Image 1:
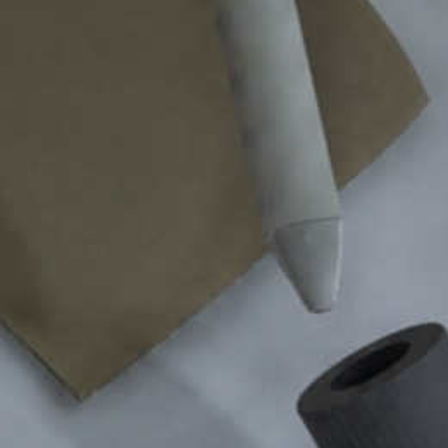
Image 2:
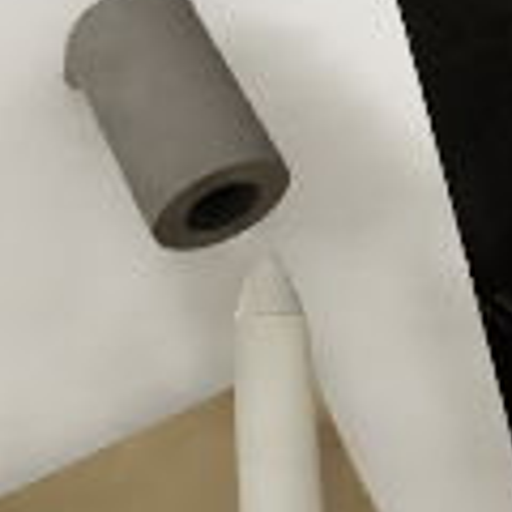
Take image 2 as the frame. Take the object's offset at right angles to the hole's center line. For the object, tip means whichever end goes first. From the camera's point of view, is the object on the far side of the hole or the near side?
The far side

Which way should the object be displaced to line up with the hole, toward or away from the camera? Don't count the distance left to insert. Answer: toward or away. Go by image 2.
toward

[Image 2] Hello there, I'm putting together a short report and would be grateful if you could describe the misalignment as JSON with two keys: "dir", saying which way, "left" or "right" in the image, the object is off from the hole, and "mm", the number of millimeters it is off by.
{"dir": "right", "mm": 2}

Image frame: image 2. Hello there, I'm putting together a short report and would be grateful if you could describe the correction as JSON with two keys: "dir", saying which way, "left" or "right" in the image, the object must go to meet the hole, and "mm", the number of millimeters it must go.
{"dir": "left", "mm": 2}

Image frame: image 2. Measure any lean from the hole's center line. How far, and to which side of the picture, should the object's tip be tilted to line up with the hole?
23° to the left

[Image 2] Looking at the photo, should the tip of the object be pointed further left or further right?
It should be pointed further left.

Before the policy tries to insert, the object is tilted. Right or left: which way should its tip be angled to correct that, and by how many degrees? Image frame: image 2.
Left, 23 degrees
